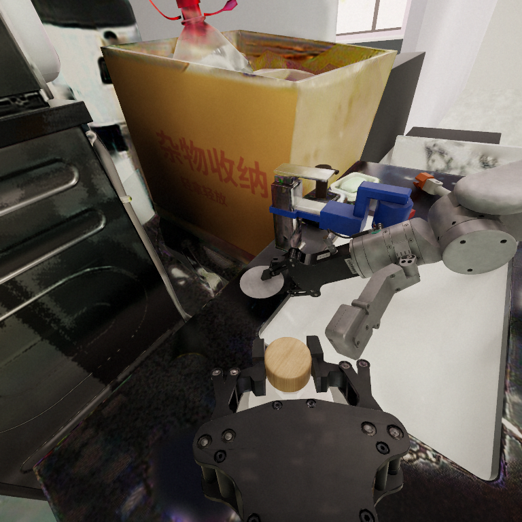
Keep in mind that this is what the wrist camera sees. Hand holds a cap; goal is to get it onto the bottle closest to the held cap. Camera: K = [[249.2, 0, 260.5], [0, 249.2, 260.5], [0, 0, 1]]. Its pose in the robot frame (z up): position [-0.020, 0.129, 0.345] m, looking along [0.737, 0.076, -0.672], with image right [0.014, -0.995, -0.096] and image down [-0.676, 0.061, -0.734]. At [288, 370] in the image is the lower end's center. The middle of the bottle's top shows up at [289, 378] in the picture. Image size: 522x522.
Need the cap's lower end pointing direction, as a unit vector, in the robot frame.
[-0.11, 0.01, -0.99]

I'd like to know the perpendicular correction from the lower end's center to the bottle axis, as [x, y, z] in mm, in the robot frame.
[7.0, -0.7, 0.0]

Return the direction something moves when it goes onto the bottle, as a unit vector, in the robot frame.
[0.00, 0.00, -1.00]

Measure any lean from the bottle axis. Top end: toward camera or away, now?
away

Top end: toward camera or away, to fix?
toward

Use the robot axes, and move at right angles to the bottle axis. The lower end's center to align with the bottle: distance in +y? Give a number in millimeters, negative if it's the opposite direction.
-1

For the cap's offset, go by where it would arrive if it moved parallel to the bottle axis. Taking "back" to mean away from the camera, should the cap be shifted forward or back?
back

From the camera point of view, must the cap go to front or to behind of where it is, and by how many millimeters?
To behind, 7 mm

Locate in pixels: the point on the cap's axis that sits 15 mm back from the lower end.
[287, 357]

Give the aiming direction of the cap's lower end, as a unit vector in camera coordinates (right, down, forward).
[0.08, 0.80, 0.59]

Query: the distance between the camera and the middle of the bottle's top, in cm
21.3 cm

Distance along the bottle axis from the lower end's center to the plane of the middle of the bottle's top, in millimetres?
30 mm

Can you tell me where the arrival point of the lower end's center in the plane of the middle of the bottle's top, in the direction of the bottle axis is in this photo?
[289, 388]

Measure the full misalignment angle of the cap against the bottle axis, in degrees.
6 deg
